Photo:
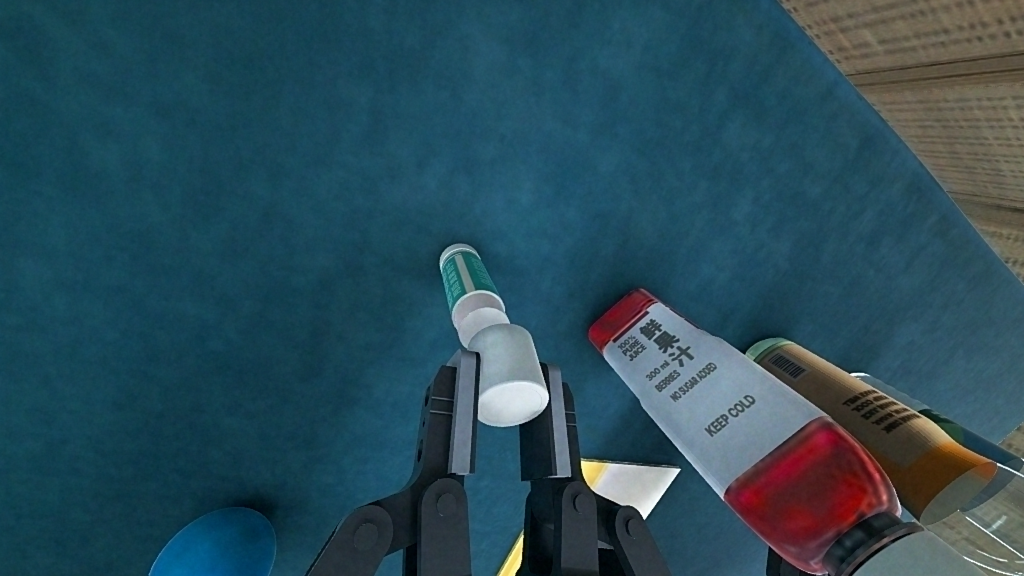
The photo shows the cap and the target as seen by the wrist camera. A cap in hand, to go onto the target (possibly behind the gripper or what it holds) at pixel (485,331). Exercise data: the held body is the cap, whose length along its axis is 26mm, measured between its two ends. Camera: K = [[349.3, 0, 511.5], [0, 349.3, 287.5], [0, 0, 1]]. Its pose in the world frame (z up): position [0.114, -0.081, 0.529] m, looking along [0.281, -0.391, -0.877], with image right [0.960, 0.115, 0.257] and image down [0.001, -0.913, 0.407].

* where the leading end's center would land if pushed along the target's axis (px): (492, 327)
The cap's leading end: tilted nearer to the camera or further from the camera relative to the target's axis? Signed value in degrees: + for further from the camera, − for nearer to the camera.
-12
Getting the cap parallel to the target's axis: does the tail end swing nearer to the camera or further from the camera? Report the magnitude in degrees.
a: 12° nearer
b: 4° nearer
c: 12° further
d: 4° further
a
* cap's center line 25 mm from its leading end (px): (511, 403)
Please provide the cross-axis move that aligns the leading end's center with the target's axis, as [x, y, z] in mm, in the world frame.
[-3.1, -1.4, 0.0]
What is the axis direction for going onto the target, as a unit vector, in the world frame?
[0.00, 0.00, -1.00]
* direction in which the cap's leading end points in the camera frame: [-0.17, -0.62, 0.77]
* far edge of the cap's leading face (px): (508, 366)
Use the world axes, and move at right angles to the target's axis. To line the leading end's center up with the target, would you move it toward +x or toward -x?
-x
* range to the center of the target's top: 14.7 cm
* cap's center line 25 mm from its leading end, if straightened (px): (518, 390)
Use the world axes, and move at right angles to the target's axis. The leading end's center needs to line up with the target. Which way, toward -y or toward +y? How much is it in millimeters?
-y, 1.4 mm
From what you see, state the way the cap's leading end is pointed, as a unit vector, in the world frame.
[0.05, 0.24, -0.97]
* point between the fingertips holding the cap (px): (501, 383)
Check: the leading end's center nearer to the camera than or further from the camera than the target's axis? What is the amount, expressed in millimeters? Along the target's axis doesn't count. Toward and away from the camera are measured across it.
nearer, 0.1 mm
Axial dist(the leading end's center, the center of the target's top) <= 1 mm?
no
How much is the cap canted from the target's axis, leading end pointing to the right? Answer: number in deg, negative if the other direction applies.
8
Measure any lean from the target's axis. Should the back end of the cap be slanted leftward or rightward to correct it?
It should be slanted rightward.
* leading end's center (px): (500, 346)
